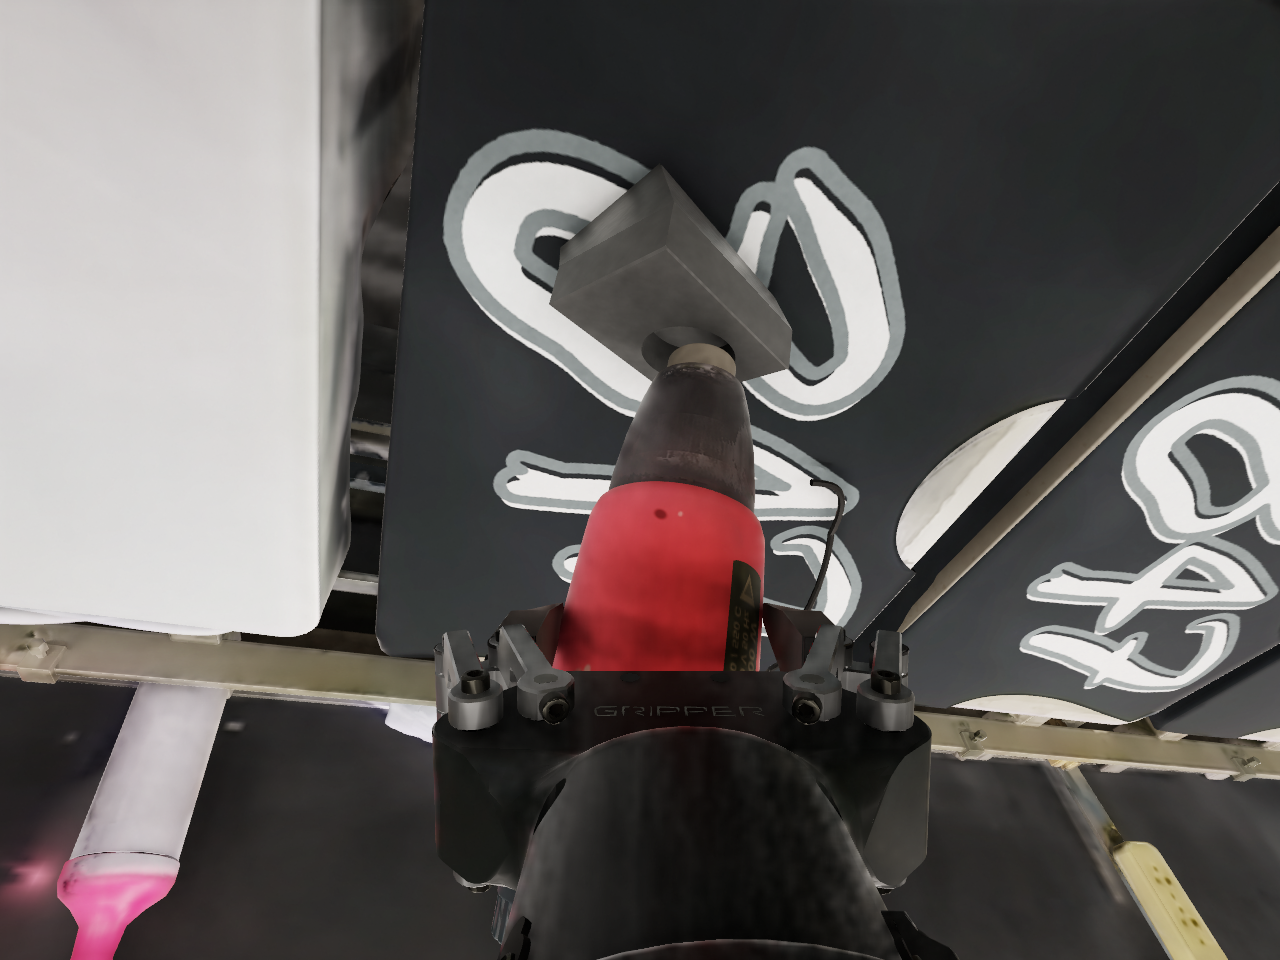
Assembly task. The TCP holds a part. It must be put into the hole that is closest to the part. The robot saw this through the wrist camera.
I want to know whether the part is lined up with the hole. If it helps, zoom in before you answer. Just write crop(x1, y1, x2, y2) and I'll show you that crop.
crop(490, 250, 930, 690)
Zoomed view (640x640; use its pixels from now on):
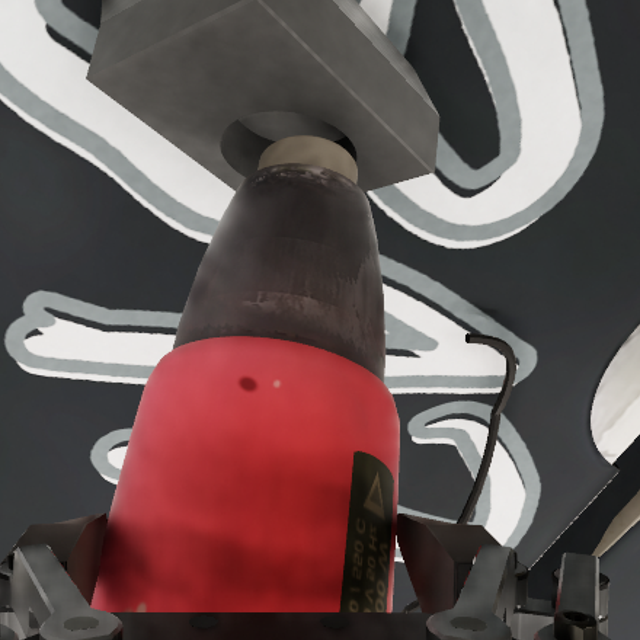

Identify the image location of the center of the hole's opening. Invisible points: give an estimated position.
(287, 153)

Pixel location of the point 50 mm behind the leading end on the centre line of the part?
(287, 298)

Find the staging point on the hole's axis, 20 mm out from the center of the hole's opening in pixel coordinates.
(279, 204)

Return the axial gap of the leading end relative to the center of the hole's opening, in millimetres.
10.1 mm

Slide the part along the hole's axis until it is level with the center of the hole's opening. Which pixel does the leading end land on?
(312, 141)

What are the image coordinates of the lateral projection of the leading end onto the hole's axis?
(283, 179)

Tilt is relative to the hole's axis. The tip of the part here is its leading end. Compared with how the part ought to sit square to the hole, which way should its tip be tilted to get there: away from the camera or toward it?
Toward it

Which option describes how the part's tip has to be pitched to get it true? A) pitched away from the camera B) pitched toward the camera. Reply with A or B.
B

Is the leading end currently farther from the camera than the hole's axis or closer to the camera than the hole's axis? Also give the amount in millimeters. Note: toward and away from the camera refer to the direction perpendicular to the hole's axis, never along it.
closer, 9.1 mm

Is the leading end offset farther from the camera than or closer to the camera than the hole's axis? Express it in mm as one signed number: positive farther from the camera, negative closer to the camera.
-9.1
